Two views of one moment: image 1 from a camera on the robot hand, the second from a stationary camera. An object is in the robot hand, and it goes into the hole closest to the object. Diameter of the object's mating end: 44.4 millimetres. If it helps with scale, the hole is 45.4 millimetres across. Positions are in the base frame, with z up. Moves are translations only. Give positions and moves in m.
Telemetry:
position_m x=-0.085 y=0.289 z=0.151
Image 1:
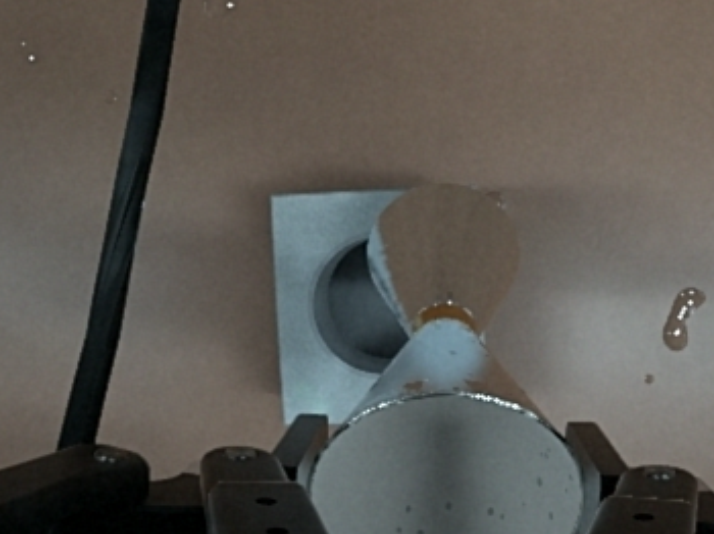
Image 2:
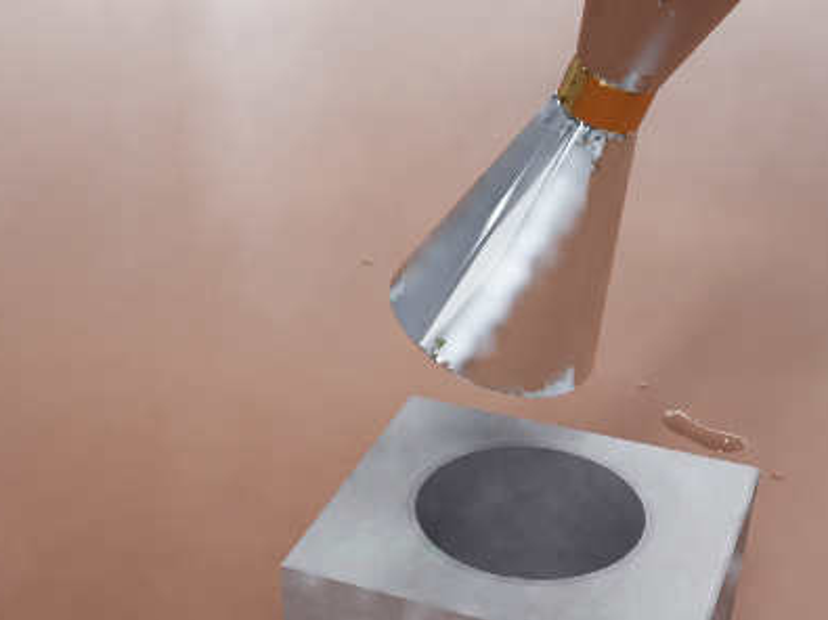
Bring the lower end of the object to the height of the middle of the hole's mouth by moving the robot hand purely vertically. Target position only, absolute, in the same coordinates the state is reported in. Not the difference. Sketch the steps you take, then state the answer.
Now at x=-0.085 y=0.289 z=0.151
Move by x=0.000 y=0.000 z=-0.028
x: -0.085 + 0.000 = -0.085
y: 0.289 + 0.000 = 0.289
z: 0.151 - 0.028 = 0.123
Final answer: x=-0.085 y=0.289 z=0.123
